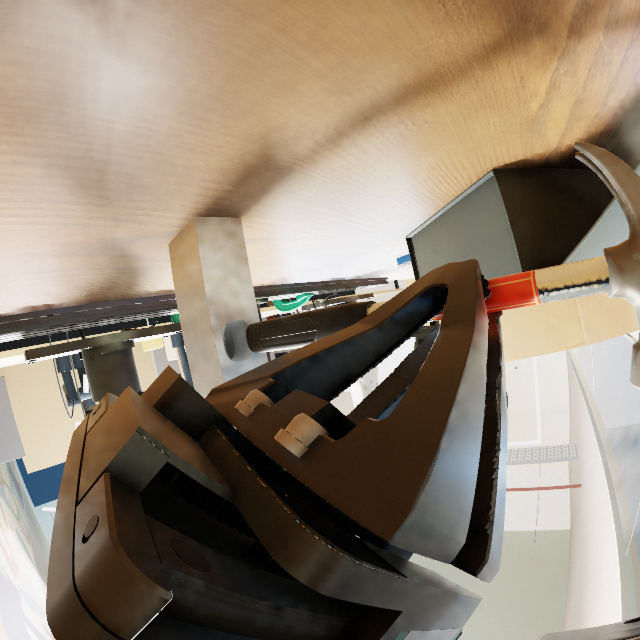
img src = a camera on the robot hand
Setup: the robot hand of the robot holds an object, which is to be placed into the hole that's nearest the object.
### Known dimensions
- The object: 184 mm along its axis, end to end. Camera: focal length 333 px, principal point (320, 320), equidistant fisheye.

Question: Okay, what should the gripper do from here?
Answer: Shift the object 9.0 mm to the near side. Then slide it straight in.
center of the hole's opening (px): (238, 340)
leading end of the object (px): (252, 338)
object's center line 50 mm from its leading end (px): (315, 327)
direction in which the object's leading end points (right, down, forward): [-0.69, 0.14, 0.71]
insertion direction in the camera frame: [-0.67, 0.14, 0.73]
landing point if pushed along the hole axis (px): (252, 338)
